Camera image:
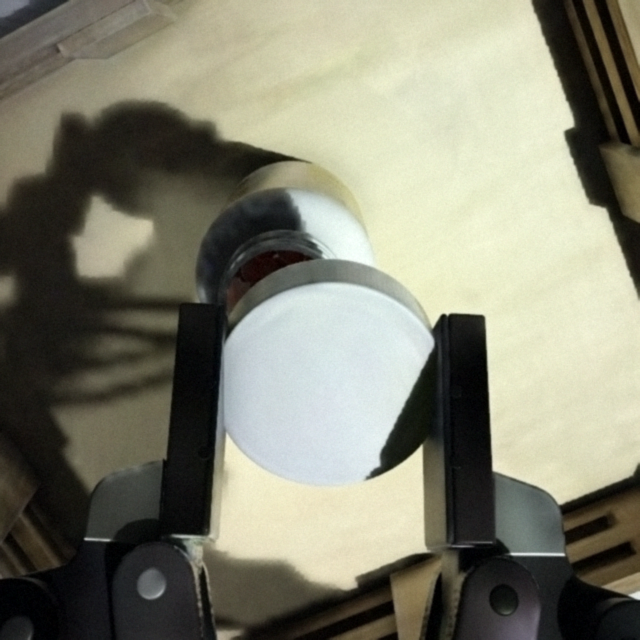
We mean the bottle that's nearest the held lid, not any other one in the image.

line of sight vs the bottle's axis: 18.0°
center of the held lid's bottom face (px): (328,361)
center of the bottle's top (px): (282,304)

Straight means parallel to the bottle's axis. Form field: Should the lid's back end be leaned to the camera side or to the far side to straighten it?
The back end should be leaned 4.6° to the camera side.

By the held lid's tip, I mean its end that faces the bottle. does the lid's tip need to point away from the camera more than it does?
yes
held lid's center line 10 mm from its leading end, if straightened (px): (328,383)

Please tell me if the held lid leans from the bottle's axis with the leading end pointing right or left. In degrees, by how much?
left, 0.9°
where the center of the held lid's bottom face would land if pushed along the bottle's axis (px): (324,266)

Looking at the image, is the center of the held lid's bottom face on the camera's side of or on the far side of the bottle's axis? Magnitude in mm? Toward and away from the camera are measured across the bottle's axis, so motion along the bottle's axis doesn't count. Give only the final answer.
camera's side, 11.7 mm
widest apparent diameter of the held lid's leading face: 216 px
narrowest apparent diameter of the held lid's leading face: 193 px
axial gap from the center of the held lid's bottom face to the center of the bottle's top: 68.2 mm
